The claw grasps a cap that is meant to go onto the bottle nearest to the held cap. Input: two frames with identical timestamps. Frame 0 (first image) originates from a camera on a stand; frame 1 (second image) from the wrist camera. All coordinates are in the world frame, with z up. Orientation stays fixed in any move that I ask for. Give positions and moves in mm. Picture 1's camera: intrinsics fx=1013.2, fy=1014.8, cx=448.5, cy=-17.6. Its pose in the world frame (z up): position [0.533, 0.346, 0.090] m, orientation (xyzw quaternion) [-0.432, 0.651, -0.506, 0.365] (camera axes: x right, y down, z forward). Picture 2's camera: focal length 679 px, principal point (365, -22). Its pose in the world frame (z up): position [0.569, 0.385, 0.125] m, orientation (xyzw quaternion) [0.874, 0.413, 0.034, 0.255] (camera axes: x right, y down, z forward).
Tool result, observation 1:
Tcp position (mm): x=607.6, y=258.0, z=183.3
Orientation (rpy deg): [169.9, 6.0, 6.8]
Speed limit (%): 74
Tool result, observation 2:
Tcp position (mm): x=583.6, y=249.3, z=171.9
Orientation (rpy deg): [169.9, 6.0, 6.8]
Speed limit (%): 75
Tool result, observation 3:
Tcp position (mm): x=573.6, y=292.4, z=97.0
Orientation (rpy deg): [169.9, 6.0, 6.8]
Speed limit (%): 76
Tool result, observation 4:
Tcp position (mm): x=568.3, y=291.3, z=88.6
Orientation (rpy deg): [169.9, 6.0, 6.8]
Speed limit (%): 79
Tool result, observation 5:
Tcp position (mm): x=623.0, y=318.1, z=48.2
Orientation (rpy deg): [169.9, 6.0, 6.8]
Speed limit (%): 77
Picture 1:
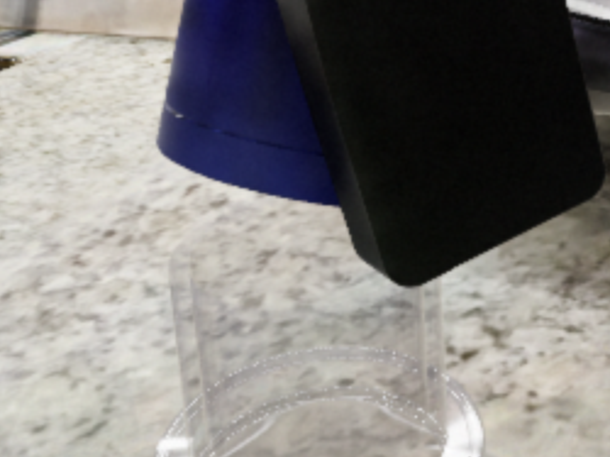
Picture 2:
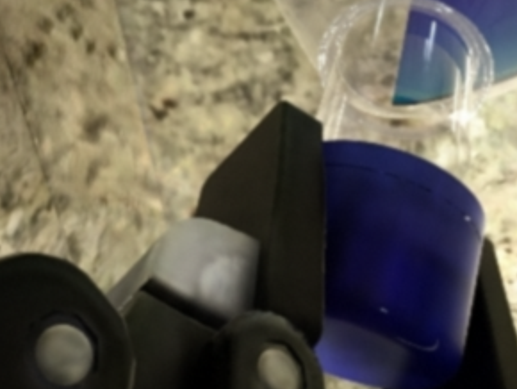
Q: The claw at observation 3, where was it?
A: x=573.6, y=292.4, z=97.0
